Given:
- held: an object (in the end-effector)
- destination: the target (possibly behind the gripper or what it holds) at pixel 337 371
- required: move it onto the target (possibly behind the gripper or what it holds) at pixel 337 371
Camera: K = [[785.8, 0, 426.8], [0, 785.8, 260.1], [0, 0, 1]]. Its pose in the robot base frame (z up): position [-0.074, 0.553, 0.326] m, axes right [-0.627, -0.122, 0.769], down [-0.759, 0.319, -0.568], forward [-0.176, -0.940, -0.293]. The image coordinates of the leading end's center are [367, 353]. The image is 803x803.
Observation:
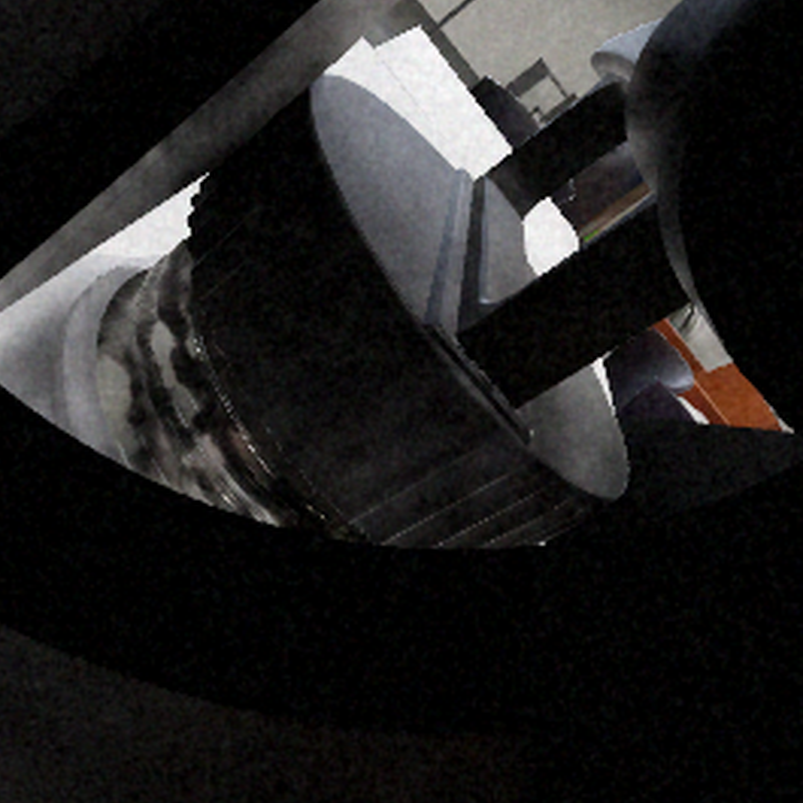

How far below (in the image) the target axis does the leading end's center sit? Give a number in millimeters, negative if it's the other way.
0.4
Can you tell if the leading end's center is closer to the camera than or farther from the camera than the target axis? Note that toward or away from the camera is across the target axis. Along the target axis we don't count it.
closer
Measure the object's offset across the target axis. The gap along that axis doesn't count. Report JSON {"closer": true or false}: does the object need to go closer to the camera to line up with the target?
{"closer": false}
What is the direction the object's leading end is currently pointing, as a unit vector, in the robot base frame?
[0.00, 0.02, -1.00]
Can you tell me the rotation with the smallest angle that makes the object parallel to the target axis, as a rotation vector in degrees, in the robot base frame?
[-1, 0, 0]
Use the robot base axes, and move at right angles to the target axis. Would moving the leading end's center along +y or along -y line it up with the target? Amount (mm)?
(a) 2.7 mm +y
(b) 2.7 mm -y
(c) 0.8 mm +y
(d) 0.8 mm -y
b
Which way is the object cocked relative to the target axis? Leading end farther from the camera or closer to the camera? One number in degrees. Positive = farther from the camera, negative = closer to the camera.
-1
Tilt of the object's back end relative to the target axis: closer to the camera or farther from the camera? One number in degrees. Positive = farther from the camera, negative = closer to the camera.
1
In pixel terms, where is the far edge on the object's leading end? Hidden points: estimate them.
[426, 311]
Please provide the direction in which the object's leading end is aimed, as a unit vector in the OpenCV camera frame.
[-0.77, 0.57, 0.28]
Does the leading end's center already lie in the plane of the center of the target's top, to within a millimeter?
no
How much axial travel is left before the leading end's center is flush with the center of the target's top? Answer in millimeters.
6.9 mm
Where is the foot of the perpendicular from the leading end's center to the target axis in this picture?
[371, 347]
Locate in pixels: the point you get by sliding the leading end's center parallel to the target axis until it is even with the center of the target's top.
[332, 378]
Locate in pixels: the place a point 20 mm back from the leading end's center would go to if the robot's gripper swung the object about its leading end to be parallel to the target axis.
[474, 277]
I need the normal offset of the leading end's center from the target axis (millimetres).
2.7
